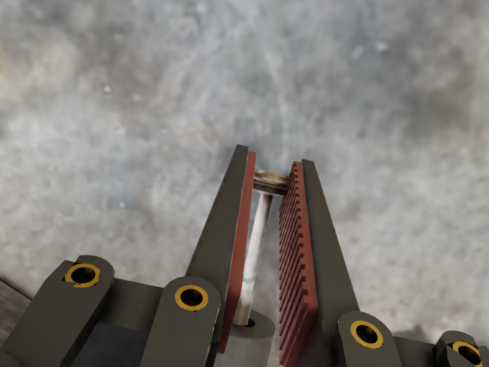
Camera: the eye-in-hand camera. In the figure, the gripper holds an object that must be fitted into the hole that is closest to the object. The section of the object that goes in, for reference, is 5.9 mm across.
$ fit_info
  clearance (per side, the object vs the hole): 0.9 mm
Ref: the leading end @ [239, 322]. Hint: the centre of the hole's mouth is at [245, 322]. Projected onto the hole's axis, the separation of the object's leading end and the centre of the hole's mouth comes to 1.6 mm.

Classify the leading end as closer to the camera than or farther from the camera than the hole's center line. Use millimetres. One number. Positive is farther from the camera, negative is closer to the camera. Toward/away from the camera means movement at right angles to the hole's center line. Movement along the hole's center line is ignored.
-4.5

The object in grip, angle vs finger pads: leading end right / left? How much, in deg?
0°

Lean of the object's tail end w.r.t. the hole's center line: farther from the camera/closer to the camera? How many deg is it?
Farther, 7°

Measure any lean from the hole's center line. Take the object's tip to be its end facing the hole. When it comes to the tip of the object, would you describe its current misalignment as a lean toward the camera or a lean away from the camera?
Toward

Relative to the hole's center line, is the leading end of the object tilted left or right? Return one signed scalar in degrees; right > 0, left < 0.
-1
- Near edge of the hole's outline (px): [244, 326]
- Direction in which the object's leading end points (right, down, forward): [-0.21, 0.98, 0.00]
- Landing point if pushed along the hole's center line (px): [238, 326]
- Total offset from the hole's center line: 5.0 mm
